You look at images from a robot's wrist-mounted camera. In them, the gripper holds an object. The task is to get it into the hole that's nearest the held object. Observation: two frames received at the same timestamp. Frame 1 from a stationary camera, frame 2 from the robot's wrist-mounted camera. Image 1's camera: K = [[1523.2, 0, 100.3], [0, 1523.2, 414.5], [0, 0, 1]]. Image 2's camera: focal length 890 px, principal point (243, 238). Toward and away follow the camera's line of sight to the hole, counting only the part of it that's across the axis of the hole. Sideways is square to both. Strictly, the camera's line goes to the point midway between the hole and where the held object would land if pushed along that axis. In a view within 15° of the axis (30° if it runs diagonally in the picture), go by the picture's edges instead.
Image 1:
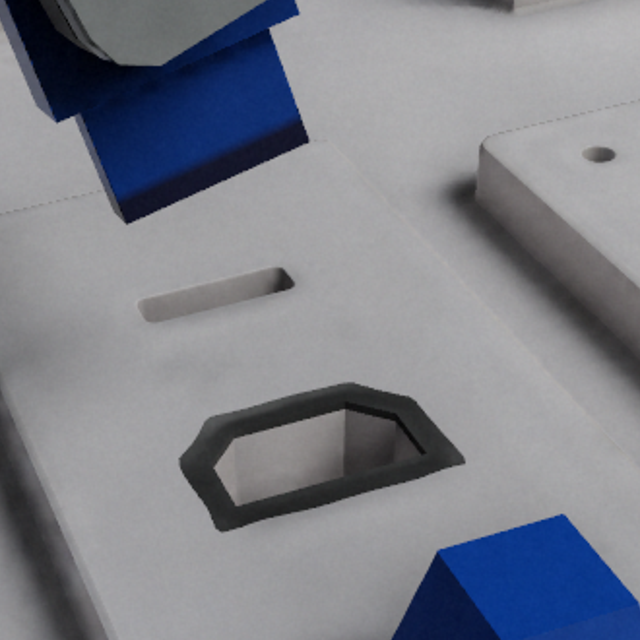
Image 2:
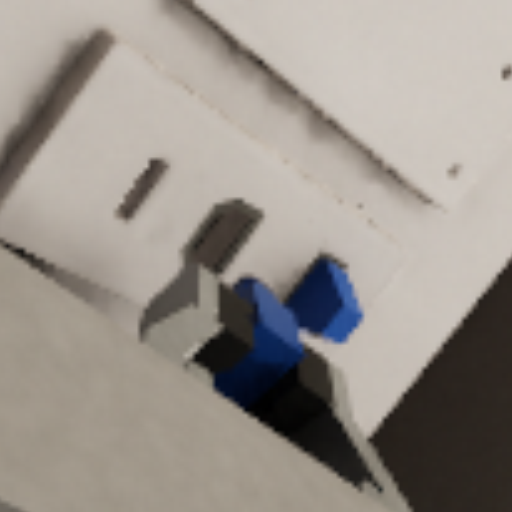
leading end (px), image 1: (207, 175)
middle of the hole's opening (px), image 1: (311, 446)
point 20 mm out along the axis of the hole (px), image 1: (311, 263)
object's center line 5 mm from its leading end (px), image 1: (185, 120)
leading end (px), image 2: (235, 304)
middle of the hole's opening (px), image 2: (218, 239)
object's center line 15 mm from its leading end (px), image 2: (241, 342)
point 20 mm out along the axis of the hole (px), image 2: (258, 279)
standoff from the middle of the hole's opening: 26.3 mm
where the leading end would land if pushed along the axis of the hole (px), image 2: (184, 249)
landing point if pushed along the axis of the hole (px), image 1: (219, 420)

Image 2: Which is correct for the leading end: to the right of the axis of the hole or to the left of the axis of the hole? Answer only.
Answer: left

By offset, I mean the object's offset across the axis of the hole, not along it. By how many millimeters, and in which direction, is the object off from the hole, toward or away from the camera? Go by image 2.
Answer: 5.4 mm toward the camera

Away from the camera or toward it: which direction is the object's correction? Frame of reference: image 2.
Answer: Away from the camera.

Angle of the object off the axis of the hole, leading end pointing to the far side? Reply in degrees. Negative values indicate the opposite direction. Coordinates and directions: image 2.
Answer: 17

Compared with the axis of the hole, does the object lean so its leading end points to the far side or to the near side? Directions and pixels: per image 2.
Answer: far side

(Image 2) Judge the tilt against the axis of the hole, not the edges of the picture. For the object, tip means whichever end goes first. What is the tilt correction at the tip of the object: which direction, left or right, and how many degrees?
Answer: Left, 16°

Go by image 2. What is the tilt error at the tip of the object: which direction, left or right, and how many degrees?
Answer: Right, 16°
